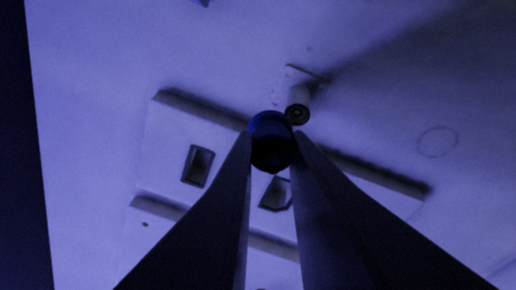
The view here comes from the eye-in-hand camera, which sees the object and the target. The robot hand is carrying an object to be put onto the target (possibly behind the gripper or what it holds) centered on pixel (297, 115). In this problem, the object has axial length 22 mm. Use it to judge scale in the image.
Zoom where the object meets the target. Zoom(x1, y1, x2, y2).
zoom(220, 80, 350, 210)
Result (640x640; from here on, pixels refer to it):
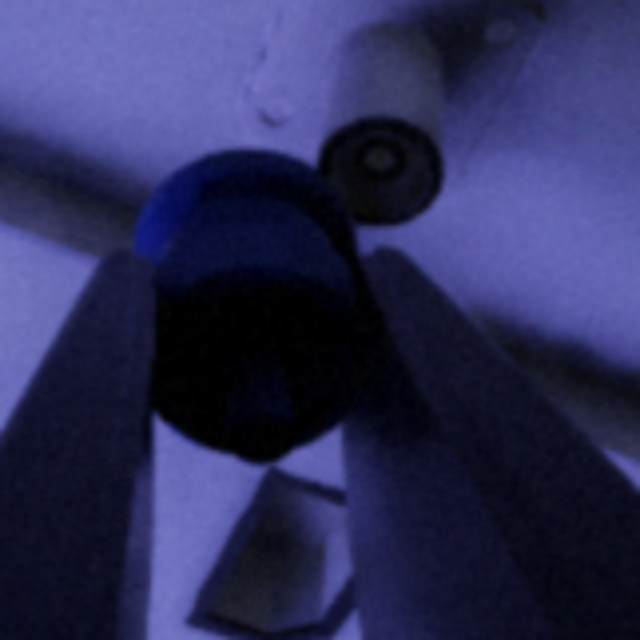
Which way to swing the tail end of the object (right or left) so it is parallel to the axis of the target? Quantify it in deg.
9° left
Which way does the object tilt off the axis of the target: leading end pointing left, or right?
left
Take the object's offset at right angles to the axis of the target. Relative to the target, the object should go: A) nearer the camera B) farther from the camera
A
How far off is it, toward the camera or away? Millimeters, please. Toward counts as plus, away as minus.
-4.3 mm
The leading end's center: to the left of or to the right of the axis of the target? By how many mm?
8.2 mm left
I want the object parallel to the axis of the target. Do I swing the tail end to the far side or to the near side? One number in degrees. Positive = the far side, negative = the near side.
4
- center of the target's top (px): (379, 176)
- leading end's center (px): (244, 243)
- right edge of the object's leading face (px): (355, 248)
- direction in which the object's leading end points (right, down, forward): [-0.03, -0.54, 0.84]
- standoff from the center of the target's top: 3.4 mm
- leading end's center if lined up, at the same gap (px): (377, 203)
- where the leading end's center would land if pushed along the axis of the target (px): (249, 216)
